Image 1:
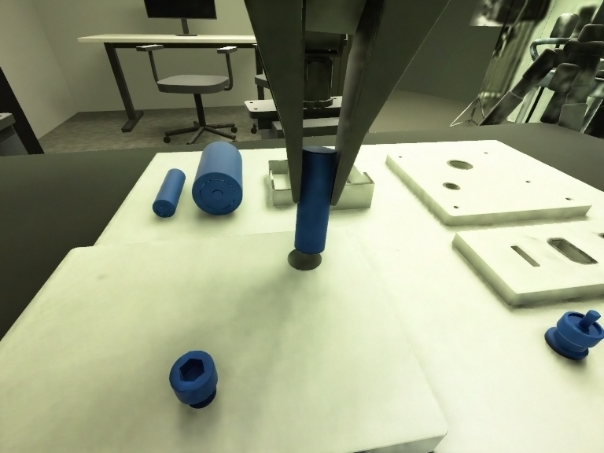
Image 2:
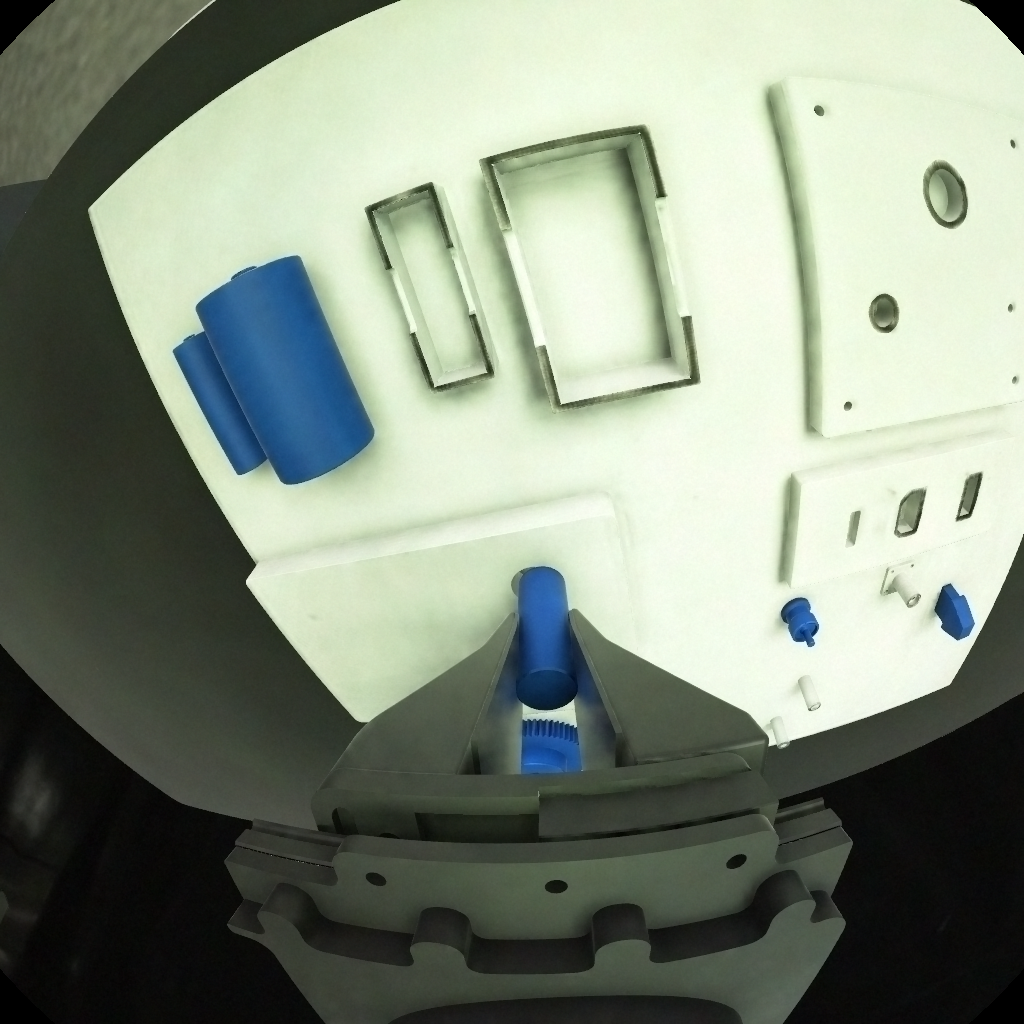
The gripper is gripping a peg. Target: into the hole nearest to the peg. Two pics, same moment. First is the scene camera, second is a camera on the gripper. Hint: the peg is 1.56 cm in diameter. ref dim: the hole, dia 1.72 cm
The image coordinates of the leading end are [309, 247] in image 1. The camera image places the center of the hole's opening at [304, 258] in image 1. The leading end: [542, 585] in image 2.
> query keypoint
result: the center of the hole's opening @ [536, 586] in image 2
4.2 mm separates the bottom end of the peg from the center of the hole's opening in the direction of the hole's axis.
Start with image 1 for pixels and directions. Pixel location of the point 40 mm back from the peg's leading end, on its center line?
[317, 170]

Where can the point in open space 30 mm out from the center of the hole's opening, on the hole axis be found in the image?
[306, 208]

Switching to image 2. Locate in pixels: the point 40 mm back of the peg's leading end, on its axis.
[545, 666]

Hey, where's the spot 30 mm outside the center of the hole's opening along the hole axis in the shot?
[533, 653]

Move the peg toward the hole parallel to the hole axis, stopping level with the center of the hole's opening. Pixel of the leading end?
[542, 577]

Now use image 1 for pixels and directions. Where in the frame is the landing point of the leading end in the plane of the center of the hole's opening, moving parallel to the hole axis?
[309, 253]

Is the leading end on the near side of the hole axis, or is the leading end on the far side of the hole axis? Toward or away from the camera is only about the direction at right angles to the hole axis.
far side

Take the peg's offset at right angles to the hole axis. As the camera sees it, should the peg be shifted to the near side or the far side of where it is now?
the near side

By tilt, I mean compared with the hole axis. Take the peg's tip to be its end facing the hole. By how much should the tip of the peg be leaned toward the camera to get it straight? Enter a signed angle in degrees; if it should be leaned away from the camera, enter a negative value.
-10°

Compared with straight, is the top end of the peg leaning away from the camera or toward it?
Away

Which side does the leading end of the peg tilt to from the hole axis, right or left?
left

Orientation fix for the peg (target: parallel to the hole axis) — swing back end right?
no

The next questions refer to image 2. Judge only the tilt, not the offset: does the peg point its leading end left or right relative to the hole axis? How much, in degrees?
left, 2°

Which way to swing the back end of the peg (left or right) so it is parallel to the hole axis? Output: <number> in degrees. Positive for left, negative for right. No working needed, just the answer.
2
